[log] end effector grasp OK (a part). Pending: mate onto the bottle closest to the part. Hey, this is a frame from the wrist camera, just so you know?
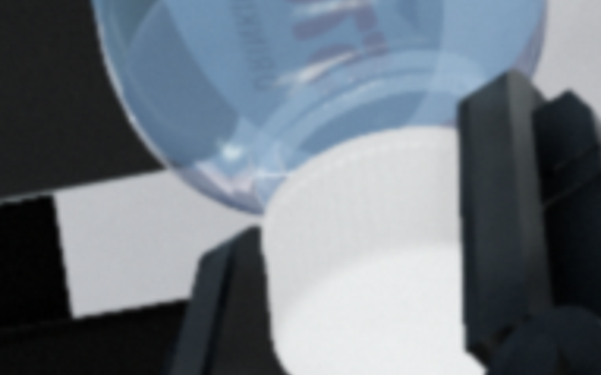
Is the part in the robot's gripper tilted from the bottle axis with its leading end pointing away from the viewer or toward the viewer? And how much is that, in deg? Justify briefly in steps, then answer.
If it were straight, the part would be seen about 64° from end-on
It's seen about 54° from end-on
Its tail end leans 64 - 54 = 10° toward the viewer, so its leading end points away from the viewer
Answer: Away, 10°
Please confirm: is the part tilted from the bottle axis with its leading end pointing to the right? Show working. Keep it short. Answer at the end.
Leading end at [401, 218]
10 mm back along its center line: [414, 294]
If it were straight, that would be at [429, 297]
The difference has a component of 13.1 px to the left
At about 9.22 px/mm, that's 13.1 / 9.22 = 1.4 mm
Its tail end leans asin(1.4 / 10) = 8° that way, so its leading end points to the right
Answer: Yes
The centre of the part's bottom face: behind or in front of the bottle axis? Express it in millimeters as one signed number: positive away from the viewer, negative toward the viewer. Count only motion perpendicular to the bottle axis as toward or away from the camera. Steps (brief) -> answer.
Leading end at [401, 218], bottle at [384, 157]
Gap along the axis ≈ 9.3 mm
Pushed straight on, it lands at [378, 151]
Its miss has a component of 7.7 px toward the viewer
Scale that way ≈ 4.15 px/mm
Offset = 7.7 / 4.15 = 1.9 mm
Answer: -1.9
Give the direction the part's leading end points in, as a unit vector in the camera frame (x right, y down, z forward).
[-0.16, -0.65, 0.75]
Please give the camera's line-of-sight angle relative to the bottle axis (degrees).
61°
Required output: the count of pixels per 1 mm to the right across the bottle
8.3
